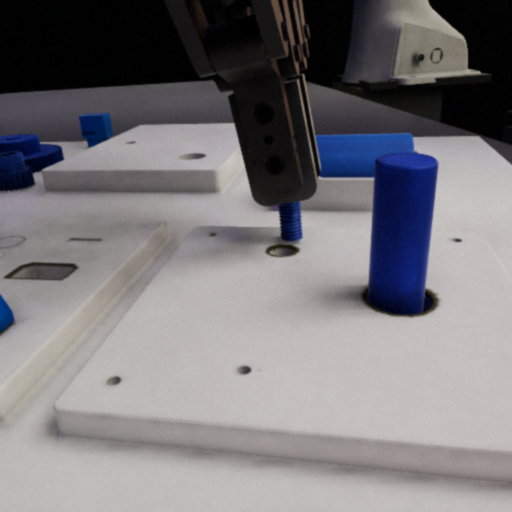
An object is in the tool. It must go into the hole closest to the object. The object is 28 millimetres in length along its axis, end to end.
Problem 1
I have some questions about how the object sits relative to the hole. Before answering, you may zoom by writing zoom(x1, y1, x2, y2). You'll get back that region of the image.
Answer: zoom(250, 170, 350, 270)
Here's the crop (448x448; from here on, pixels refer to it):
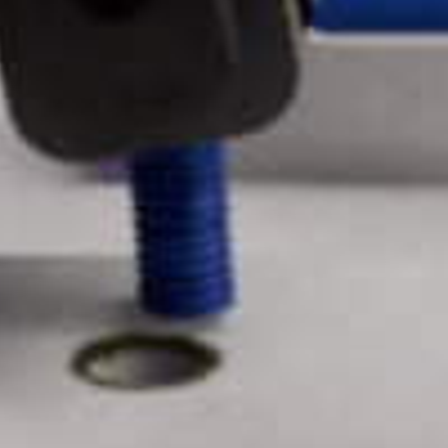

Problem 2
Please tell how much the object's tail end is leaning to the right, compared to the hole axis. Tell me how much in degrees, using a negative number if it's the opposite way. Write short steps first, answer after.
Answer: Bottom at (187, 304)
10 mm back along its center line: (177, 190)
If it were straight, that would be at (185, 190)
The difference has a component of 7.7 px to the left
At about 12.36 px/mm, that's 7.7 / 12.36 = 0.6 mm
Its tail end leans asin(0.6 / 10) = 3° that way, so its bottom points to the right
Answer: -3

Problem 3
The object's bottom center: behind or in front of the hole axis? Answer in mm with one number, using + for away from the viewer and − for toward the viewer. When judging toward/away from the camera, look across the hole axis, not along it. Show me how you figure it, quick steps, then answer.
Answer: Bottom at (187, 304), hole at (145, 360)
Gap along the axis ≈ 0.8 mm
Pushed straight in, it lands at (187, 312)
Its miss has a component of 46.1 px away from the viewer
Scale that way ≈ 4.77 px/mm
Offset = 46.1 / 4.77 = 9.7 mm
Answer: 9.7

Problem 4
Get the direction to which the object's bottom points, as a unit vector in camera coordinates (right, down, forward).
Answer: [0.11, 0.91, 0.41]

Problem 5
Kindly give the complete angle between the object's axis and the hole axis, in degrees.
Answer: 4°
